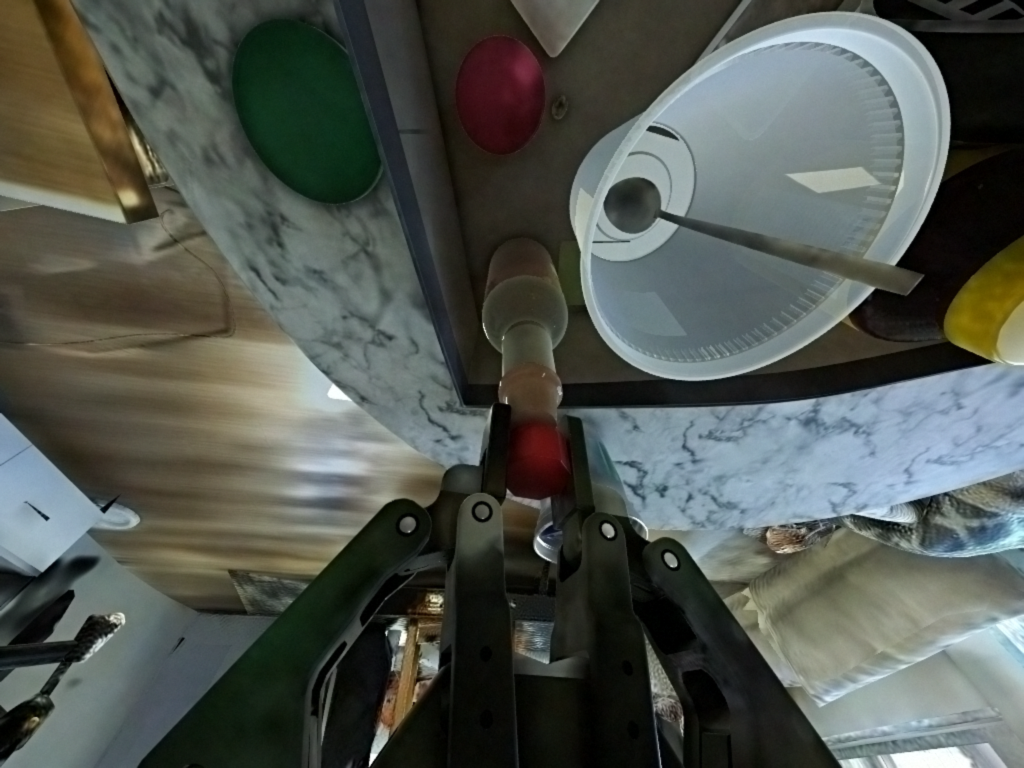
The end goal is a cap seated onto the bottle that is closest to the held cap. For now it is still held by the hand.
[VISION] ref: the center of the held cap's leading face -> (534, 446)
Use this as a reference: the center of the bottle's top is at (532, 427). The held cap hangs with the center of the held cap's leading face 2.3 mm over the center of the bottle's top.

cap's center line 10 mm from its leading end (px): (535, 467)
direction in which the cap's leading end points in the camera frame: [0.00, -0.60, 0.80]
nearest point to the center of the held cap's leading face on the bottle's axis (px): (533, 431)
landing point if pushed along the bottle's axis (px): (533, 441)
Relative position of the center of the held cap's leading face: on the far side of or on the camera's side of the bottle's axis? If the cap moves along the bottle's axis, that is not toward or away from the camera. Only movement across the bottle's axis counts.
far side
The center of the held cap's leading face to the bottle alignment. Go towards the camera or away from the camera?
towards
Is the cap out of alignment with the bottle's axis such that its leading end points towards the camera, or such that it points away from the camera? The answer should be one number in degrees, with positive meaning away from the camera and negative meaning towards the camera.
1
